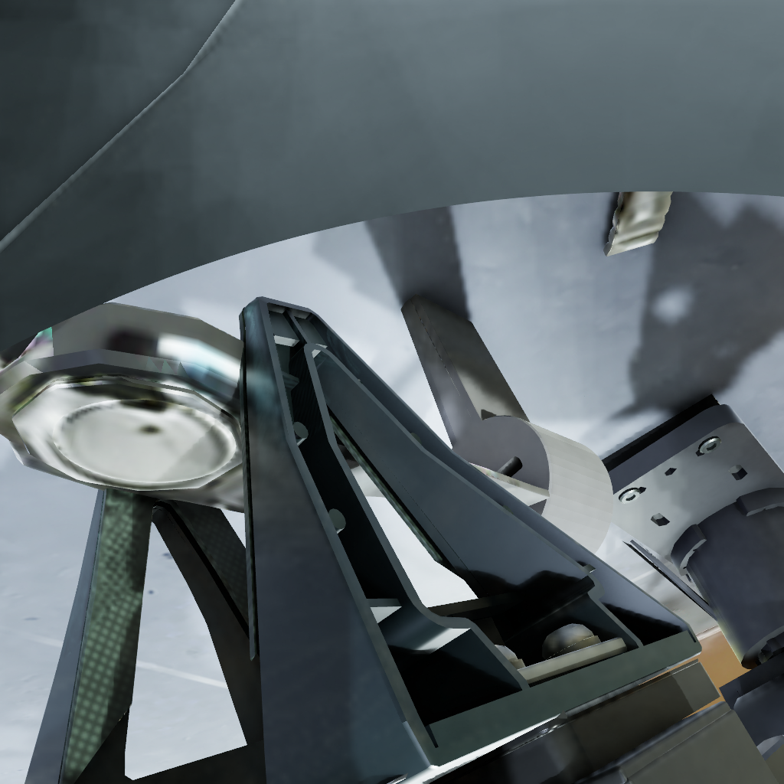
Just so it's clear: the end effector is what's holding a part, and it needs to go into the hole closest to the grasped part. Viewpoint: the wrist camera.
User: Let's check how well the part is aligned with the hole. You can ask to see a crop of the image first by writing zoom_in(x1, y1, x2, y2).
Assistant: zoom_in(240, 350, 660, 770)
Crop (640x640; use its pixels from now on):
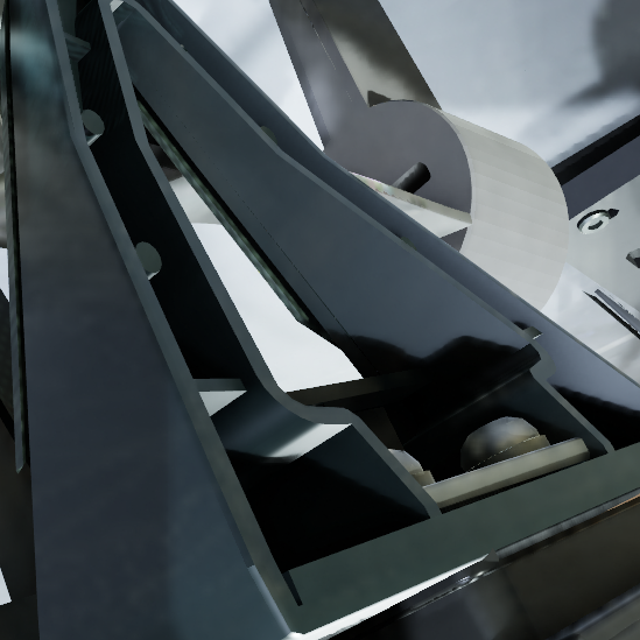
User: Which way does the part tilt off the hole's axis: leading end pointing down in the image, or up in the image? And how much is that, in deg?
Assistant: down, 1 degree
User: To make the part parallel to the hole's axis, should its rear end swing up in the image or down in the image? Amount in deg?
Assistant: down, 1 degree
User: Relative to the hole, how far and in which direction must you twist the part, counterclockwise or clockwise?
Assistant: Twist it 16° counterclockwise.
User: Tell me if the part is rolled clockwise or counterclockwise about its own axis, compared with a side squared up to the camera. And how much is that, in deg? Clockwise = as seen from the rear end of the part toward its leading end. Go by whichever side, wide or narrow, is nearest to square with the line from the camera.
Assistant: counterclockwise, 34 degrees
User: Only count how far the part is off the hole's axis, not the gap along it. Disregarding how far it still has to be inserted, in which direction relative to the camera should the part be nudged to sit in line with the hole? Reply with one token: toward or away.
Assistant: away
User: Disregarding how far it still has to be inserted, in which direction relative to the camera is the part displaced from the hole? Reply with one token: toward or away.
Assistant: toward
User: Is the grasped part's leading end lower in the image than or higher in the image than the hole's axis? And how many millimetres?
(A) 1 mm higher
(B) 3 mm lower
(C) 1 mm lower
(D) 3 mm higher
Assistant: B
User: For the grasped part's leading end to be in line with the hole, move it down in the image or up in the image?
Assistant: up
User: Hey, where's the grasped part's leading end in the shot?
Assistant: (421, 240)
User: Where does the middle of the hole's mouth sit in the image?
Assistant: (380, 208)
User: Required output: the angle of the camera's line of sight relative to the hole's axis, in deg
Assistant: 43 degrees
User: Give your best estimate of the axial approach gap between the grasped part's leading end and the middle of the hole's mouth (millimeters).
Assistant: 1 mm
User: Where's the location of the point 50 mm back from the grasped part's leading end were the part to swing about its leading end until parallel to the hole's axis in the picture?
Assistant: (187, 169)
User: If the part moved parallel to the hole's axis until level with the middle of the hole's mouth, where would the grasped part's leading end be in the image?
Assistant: (424, 241)
